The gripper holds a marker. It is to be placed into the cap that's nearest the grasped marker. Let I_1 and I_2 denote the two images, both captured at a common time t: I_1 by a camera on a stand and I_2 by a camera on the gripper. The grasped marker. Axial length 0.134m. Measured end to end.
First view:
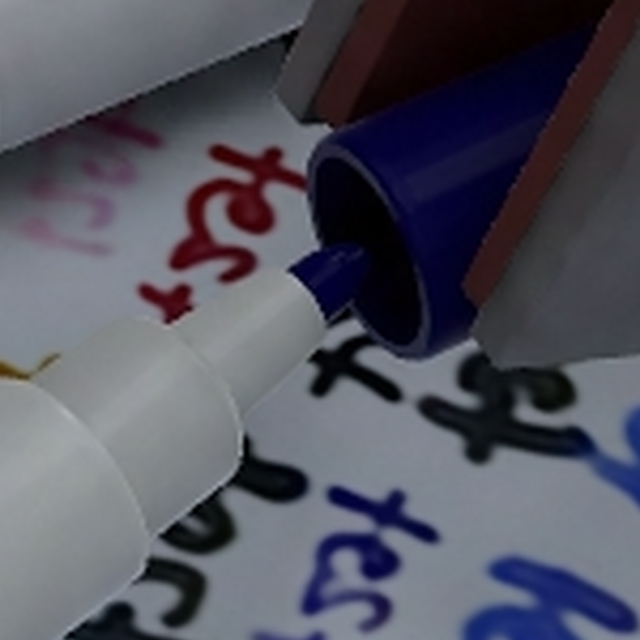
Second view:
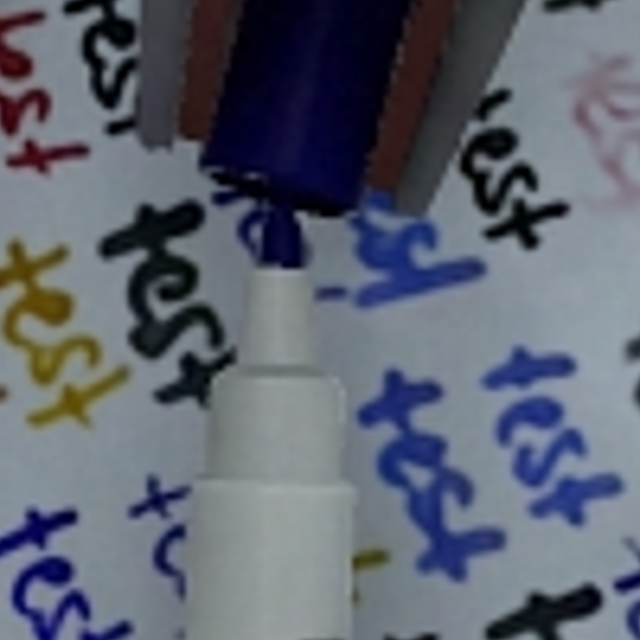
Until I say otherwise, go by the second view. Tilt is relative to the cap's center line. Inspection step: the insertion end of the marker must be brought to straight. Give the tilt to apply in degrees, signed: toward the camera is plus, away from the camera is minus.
-2°
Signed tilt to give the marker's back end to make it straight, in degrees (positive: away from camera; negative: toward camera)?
-2°
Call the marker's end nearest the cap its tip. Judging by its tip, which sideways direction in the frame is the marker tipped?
Left
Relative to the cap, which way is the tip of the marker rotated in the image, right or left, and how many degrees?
Left, 13 degrees
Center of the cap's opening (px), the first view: (367, 251)
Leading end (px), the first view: (368, 249)
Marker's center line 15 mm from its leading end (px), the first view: (203, 374)
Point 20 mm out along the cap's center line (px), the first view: (105, 368)
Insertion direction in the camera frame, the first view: [0.85, -0.39, 0.35]
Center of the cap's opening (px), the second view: (277, 194)
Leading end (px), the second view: (283, 198)
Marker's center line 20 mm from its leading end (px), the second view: (275, 409)
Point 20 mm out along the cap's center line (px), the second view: (223, 397)
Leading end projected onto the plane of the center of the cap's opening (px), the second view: (284, 195)
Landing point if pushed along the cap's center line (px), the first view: (372, 248)
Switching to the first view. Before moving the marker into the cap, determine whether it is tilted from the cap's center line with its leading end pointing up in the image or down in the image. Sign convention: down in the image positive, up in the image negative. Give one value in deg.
-12
